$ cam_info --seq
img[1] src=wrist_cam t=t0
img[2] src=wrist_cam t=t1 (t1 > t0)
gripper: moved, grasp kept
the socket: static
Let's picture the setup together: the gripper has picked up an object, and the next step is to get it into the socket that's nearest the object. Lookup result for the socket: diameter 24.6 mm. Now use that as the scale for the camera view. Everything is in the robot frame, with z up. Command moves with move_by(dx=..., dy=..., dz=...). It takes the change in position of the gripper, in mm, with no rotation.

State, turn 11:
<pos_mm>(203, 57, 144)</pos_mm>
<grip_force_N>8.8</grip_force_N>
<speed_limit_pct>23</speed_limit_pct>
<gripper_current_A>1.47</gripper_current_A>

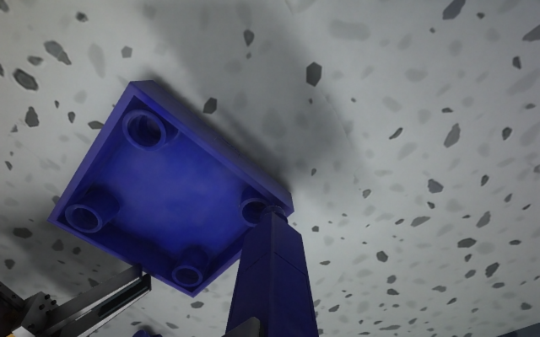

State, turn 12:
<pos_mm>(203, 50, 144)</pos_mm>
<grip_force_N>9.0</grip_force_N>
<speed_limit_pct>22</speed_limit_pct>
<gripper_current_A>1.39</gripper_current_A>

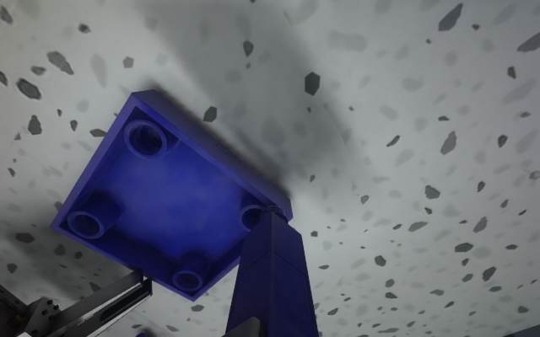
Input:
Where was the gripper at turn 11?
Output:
(203, 57, 144)
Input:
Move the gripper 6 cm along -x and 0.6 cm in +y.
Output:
move_by(dx=-60, dy=6, dz=0)
